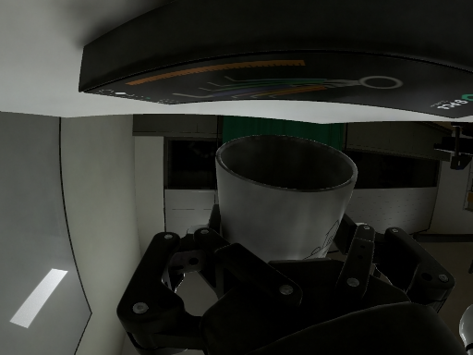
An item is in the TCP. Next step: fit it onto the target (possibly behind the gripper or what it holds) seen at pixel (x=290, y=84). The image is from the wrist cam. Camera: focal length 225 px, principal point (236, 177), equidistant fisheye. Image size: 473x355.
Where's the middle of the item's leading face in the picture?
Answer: (288, 154)

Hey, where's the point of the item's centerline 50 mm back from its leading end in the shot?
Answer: (278, 222)

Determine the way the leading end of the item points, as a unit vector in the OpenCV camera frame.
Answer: [0.02, -0.89, -0.46]

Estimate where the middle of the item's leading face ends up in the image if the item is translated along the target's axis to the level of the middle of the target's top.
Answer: (290, 90)

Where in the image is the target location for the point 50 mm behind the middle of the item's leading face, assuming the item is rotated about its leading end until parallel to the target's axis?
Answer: (280, 233)

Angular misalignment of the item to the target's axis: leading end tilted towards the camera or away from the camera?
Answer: towards

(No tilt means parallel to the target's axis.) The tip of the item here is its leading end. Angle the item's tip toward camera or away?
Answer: away

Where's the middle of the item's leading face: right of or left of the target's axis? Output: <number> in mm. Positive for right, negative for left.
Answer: 0

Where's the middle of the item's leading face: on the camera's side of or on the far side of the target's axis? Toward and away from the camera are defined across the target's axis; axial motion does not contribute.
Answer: far side

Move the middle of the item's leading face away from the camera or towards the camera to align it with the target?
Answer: towards

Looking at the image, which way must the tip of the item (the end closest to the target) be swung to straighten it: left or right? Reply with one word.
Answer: left

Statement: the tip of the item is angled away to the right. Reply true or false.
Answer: true

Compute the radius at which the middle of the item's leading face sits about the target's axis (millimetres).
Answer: 15 mm
